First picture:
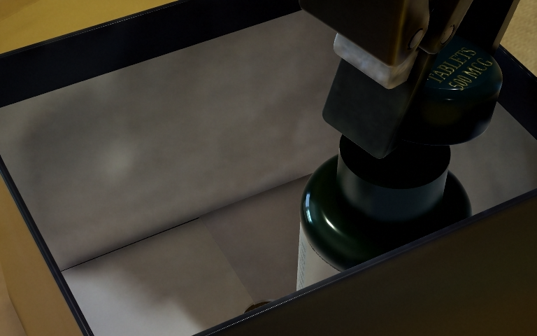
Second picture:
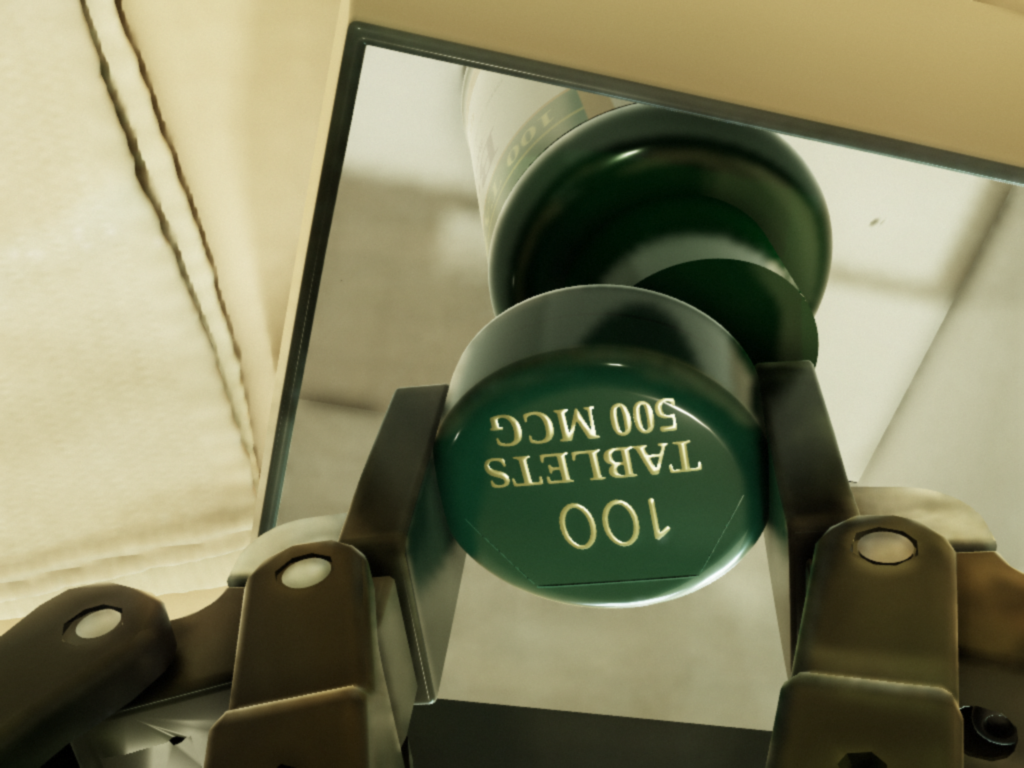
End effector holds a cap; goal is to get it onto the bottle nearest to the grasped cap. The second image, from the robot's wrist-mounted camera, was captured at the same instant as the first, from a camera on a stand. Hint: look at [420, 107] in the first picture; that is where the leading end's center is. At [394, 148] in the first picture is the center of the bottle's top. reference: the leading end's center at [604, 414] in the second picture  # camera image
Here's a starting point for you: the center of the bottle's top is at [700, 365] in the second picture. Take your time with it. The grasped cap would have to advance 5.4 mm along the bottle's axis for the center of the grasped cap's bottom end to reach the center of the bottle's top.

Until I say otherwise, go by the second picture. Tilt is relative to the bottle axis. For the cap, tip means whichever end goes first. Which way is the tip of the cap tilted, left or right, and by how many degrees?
Right, 12 degrees
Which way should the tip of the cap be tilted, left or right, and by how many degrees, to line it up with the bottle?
Left, 12 degrees
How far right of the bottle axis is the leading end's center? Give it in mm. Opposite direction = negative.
-13
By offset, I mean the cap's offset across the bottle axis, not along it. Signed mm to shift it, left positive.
-13 mm
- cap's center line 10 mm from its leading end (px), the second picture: [601, 467]
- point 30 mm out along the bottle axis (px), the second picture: [764, 518]
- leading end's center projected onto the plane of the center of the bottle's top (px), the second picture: [598, 390]
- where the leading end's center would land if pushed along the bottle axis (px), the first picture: [418, 121]
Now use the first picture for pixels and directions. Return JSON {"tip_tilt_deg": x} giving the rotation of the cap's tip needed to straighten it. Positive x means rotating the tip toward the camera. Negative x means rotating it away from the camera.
{"tip_tilt_deg": -11}
